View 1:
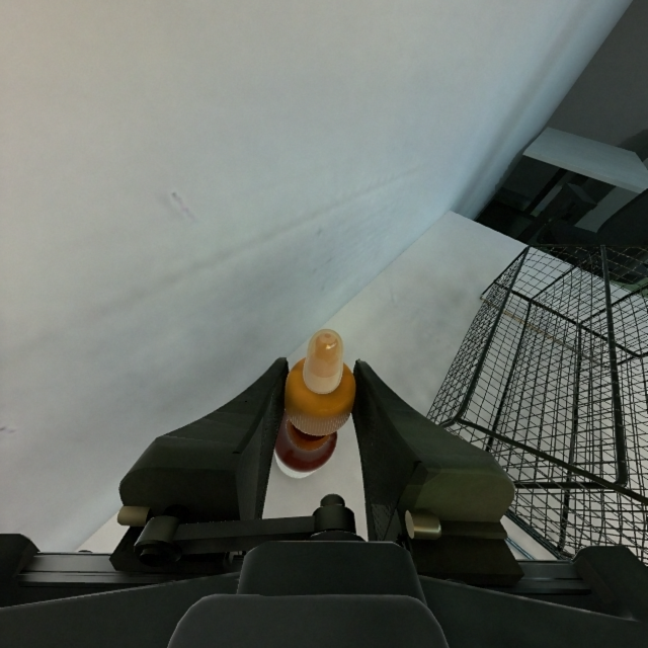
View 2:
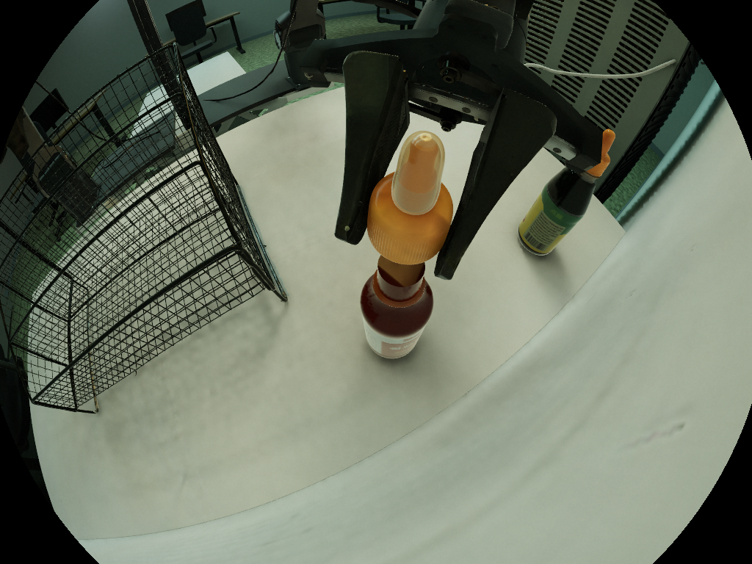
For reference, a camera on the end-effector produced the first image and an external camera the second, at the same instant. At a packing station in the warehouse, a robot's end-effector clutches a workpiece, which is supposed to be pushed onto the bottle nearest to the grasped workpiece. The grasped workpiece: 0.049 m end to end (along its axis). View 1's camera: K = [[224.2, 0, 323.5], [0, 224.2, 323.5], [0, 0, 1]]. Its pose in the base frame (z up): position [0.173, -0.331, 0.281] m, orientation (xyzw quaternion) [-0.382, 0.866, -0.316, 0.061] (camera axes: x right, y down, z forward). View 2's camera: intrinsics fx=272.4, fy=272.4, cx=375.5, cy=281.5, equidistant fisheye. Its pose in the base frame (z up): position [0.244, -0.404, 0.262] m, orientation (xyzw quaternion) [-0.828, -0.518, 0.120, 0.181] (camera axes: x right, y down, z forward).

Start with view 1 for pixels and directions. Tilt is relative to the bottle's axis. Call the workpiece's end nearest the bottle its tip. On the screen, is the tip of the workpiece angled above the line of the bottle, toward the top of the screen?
No
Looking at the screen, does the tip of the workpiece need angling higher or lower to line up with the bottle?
Higher
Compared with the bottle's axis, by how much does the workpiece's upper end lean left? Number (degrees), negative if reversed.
+4
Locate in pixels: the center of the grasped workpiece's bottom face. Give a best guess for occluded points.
(318, 400)
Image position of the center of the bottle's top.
(312, 418)
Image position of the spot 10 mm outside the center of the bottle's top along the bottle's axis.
(314, 413)
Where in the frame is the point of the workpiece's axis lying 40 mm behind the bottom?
(324, 348)
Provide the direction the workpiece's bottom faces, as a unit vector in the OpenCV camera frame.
[-0.07, 0.71, 0.70]
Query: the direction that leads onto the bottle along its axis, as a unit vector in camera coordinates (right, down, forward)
[-0.14, 0.59, 0.79]
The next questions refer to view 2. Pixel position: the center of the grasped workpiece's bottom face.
(407, 227)
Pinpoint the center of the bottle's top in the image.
(401, 265)
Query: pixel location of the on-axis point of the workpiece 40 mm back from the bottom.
(421, 164)
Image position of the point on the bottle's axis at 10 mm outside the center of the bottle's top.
(403, 255)
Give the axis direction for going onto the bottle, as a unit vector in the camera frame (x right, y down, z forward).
[0.01, 0.42, 0.91]
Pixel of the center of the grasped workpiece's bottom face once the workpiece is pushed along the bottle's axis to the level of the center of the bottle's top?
(401, 265)
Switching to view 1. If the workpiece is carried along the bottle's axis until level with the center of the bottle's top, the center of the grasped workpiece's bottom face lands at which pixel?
(312, 418)
